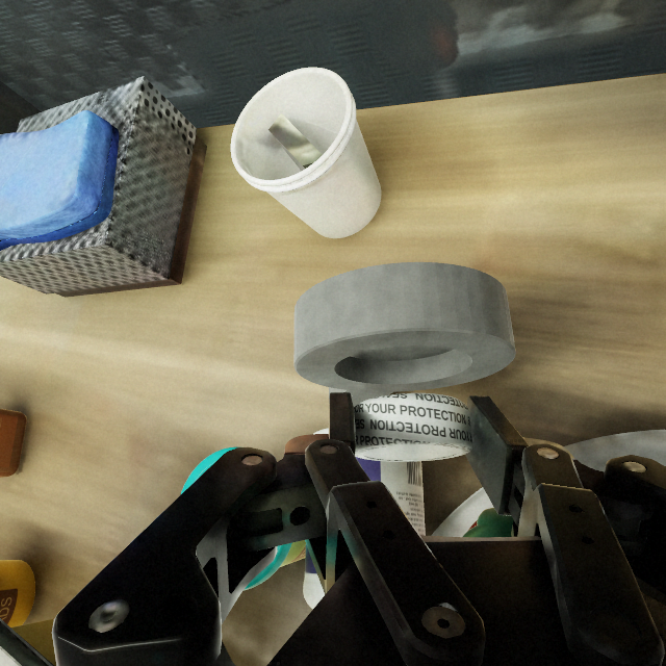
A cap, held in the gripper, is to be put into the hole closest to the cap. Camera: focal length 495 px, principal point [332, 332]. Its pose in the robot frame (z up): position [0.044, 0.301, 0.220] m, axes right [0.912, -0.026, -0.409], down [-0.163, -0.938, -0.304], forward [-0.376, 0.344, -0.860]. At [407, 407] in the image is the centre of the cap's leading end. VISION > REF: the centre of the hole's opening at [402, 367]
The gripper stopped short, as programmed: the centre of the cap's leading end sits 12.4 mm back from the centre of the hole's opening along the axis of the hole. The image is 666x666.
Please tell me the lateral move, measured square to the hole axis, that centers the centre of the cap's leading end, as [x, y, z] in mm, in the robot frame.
[0.8, 0.0, 6.1]
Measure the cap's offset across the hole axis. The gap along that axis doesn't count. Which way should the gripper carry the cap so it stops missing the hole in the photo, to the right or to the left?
It should carry it to the left.
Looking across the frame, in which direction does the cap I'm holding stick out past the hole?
To the right.
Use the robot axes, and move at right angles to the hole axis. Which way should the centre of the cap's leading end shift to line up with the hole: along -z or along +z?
+z
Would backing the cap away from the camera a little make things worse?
Yes
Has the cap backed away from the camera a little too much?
Yes
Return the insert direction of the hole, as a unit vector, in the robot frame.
[0.00, 1.00, 0.00]
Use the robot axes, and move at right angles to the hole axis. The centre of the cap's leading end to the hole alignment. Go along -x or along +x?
+x
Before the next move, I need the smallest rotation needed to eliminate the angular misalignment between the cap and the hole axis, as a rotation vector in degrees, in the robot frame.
[3, 0, 0]
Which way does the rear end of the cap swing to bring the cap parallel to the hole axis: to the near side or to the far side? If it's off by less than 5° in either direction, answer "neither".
neither
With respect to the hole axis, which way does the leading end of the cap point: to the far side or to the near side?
Far side
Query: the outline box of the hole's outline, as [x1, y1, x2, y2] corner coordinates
[334, 346, 472, 384]
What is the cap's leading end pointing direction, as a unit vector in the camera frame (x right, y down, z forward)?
[-0.01, -0.92, 0.39]
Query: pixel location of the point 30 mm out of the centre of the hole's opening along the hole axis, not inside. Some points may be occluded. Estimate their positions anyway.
[408, 459]
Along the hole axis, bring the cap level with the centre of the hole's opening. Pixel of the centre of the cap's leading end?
[405, 372]
